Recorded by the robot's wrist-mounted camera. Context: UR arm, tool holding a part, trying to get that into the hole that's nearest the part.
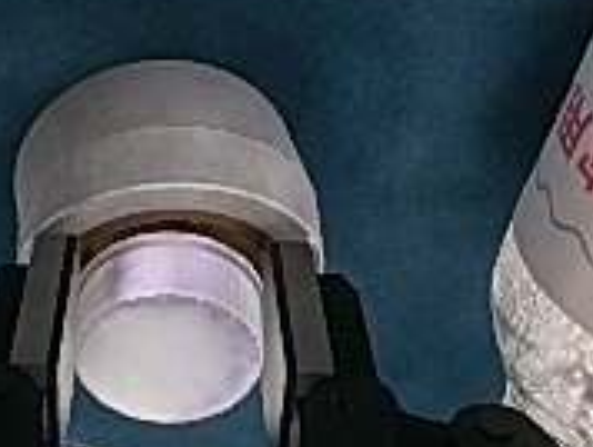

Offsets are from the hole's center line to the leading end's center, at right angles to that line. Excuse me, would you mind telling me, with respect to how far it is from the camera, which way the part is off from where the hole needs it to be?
Too near the camera
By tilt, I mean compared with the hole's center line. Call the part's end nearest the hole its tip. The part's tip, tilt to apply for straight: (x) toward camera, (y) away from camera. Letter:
x
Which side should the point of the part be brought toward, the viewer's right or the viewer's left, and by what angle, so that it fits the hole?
The viewer's left, 3°
